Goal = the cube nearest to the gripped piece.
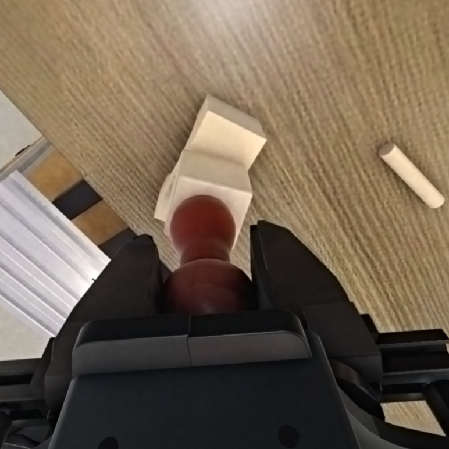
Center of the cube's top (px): x=207, y=215
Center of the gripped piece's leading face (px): x=202, y=221
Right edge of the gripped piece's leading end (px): x=232, y=220
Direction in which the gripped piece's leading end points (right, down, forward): [-0.04, -0.46, 0.88]
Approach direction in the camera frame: [0.01, -0.51, 0.86]
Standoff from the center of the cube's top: 2.3 mm
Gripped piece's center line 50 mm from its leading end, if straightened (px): x=199, y=320

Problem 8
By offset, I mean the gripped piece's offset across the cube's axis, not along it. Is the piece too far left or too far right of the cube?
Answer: left

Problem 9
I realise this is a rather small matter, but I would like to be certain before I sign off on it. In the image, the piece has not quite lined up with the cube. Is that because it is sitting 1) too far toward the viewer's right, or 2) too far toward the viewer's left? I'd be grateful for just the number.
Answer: 2

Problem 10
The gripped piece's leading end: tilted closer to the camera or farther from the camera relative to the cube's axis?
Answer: Farther

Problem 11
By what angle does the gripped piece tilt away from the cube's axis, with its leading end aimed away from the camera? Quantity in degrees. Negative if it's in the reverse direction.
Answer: 3

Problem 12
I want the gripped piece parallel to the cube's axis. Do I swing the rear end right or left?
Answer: Left
